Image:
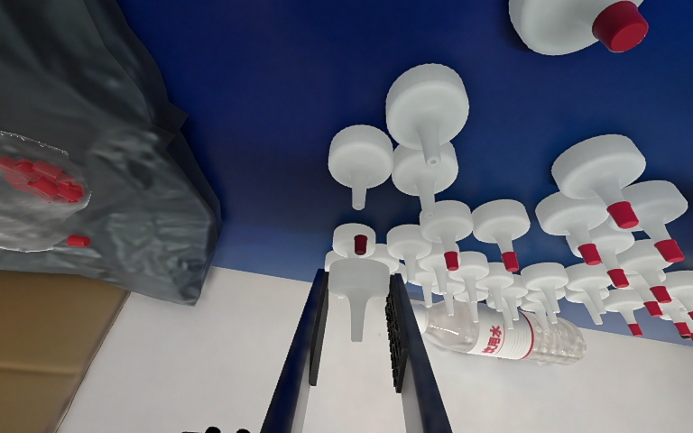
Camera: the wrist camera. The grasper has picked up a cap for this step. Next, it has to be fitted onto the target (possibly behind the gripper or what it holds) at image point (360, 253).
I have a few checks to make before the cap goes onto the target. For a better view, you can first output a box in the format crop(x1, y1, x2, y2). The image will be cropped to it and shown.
crop(320, 220, 420, 320)
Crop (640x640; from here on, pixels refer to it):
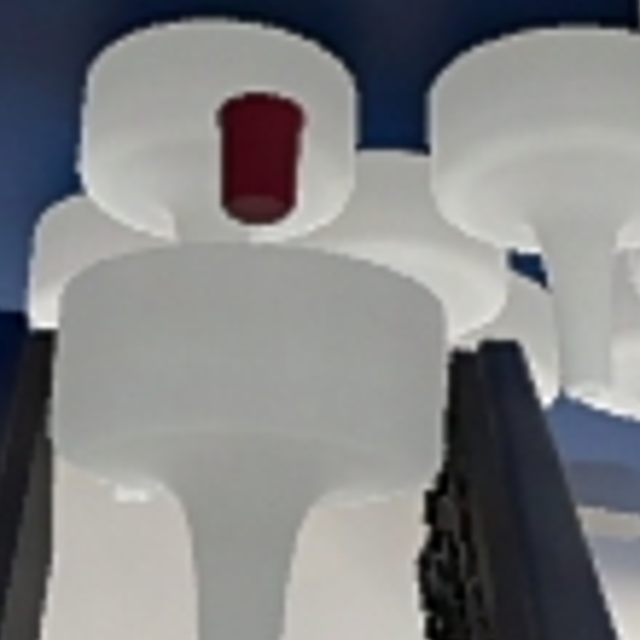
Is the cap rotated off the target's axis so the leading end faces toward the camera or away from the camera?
Toward
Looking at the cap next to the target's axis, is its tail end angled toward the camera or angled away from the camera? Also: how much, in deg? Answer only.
6 degrees away
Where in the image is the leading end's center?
(252, 309)
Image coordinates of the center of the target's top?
(257, 211)
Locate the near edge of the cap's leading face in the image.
(254, 242)
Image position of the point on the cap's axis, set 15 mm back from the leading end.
(245, 484)
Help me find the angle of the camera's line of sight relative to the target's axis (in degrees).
63
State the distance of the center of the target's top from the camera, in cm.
16.1 cm
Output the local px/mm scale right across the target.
11.2
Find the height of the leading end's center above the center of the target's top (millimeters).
9.6
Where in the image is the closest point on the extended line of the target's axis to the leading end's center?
(253, 310)
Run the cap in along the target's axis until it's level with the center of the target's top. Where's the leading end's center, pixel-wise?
(256, 210)
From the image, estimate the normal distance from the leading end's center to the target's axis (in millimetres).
0.2
